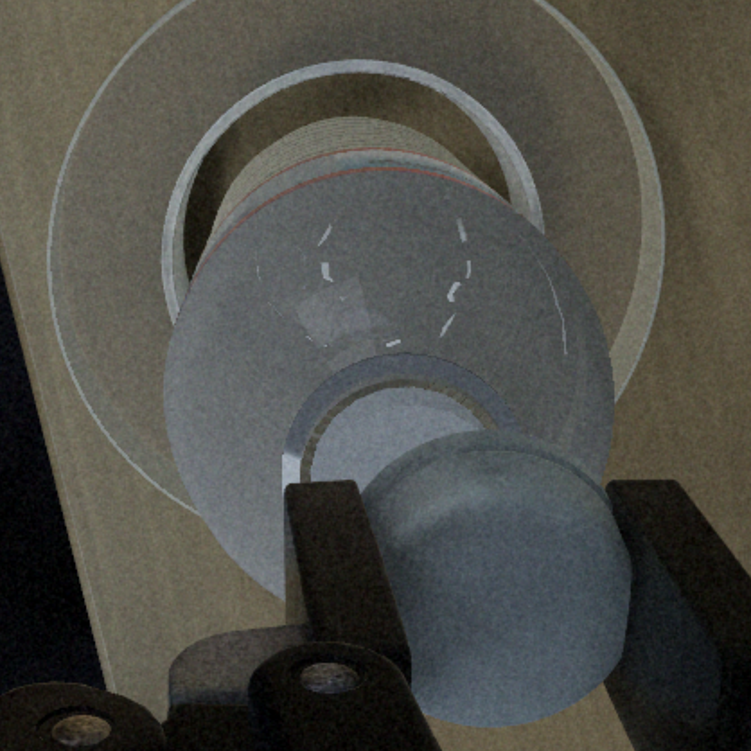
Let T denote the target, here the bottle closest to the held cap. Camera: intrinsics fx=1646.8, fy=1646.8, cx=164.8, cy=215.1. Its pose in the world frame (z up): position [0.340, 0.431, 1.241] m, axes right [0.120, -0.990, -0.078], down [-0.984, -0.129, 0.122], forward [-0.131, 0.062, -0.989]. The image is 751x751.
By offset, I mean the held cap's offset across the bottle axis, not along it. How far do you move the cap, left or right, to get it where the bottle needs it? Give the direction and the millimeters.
5.4 mm left

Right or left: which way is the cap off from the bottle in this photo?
It's off to the right.

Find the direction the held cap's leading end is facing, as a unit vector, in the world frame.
[0.23, 0.10, -0.97]

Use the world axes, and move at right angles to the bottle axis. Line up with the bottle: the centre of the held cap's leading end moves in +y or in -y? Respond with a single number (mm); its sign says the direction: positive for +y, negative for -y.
5.6

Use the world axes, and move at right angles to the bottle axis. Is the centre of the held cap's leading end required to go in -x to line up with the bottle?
Yes

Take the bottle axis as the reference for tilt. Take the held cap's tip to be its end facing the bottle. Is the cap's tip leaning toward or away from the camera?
It's leaning toward the camera.

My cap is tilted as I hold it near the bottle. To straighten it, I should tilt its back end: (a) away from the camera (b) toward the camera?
b

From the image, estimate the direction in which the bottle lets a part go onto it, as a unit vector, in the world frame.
[0.00, 0.00, -1.00]

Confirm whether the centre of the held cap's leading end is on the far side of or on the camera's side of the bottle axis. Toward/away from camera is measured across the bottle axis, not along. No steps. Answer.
Far side

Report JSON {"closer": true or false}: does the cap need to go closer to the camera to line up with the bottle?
{"closer": true}
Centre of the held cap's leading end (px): [478, 551]
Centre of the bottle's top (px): [411, 503]
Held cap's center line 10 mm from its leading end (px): [496, 608]
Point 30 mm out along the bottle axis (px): [433, 598]
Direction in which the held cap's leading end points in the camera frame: [0.00, -0.36, 0.93]
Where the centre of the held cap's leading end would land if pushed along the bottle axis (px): [462, 504]
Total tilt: 15°
